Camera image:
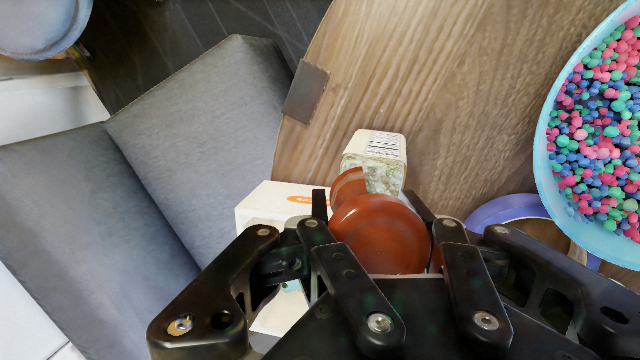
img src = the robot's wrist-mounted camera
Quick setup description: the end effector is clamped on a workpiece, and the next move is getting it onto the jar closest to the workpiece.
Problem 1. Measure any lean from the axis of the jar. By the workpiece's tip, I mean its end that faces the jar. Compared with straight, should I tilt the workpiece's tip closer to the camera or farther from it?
Closer to the camera.
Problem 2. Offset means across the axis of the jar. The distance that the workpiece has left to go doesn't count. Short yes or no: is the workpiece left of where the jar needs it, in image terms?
No
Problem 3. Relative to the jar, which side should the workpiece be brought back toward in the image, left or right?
Left
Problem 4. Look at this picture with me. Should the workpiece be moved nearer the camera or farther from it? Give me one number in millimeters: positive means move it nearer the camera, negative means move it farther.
-4 mm
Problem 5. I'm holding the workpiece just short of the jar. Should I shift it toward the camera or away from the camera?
I should shift it away from the camera.
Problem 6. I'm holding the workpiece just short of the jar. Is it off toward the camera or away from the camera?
It's off toward the camera.
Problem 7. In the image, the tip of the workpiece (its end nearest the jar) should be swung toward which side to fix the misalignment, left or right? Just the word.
right
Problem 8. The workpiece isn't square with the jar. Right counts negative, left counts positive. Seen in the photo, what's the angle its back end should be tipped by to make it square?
14.2°
